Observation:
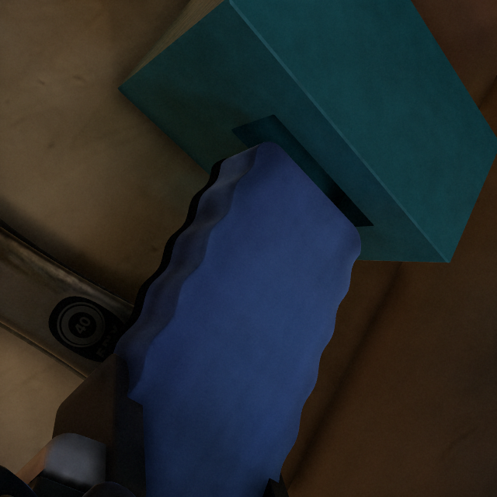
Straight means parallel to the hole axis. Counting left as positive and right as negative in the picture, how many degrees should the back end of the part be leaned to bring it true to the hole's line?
5°
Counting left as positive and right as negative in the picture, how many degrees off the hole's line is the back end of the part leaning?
-5°
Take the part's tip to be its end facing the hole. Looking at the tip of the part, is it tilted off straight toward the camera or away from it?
Away
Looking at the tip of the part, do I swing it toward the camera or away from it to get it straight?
Toward
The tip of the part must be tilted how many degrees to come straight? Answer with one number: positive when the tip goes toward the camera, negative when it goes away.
+8°
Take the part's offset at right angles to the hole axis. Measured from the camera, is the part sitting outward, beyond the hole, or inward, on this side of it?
Inward
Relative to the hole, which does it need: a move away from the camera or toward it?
away
